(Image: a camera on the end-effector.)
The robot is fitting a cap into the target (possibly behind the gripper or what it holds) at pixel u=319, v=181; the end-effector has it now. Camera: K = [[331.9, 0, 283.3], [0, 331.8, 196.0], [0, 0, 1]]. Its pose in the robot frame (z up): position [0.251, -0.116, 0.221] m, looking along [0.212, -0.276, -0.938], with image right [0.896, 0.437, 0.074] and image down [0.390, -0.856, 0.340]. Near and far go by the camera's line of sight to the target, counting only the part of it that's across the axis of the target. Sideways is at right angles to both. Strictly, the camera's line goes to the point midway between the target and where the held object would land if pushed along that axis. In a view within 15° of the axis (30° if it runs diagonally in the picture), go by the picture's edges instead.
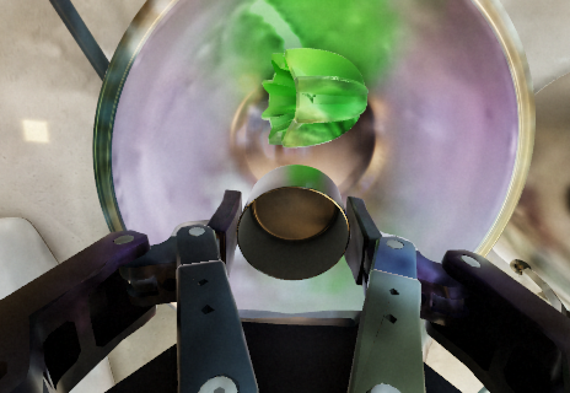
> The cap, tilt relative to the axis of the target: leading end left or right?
right
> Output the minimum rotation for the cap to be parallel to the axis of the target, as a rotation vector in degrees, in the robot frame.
[-8, 2, 0]
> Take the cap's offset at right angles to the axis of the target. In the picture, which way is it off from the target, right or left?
left
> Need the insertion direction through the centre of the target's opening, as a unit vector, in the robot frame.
[0.00, 0.00, -1.00]
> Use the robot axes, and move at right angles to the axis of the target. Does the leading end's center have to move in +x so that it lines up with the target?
yes
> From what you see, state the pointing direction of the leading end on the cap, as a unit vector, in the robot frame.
[0.04, 0.13, -0.99]
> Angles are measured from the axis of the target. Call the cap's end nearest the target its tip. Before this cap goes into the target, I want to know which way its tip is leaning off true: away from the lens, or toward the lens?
Toward the lens
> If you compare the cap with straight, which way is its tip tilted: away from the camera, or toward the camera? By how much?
Toward the camera, 3 degrees
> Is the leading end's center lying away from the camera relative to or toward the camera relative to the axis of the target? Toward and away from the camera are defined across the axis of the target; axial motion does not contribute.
away
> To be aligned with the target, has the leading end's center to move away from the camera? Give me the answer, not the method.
no
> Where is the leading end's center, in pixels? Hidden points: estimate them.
[294, 205]
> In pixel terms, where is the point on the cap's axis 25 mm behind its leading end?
[295, 235]
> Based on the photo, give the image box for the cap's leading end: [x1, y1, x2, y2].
[249, 163, 340, 243]
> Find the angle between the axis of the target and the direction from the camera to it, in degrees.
20°
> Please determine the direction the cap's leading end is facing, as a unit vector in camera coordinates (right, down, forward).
[0.02, -0.43, 0.90]
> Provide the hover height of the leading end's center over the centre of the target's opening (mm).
5.4 mm
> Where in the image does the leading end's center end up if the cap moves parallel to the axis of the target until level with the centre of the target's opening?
[293, 201]
